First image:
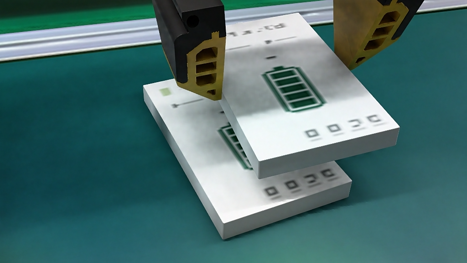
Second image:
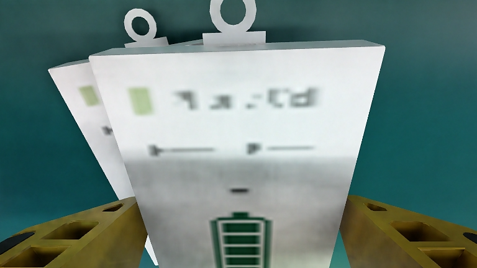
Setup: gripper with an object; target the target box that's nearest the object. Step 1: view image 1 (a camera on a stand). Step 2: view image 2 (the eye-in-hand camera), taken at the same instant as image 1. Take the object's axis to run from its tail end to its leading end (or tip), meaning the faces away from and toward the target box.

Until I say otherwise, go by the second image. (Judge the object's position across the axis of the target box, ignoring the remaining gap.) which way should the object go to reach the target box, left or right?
left
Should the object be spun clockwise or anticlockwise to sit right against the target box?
anticlockwise
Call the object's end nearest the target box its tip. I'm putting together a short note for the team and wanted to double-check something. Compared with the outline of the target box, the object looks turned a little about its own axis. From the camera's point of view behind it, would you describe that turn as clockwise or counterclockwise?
Clockwise
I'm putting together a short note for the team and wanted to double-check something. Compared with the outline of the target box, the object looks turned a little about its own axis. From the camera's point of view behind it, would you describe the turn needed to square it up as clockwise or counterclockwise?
Counterclockwise
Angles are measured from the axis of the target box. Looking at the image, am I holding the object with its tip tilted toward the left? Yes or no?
No
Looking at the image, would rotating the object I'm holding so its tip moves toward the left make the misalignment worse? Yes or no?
No
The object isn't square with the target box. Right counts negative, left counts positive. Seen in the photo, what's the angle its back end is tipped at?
3°
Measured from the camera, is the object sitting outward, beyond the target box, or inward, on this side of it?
Inward
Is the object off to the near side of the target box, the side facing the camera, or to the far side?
near
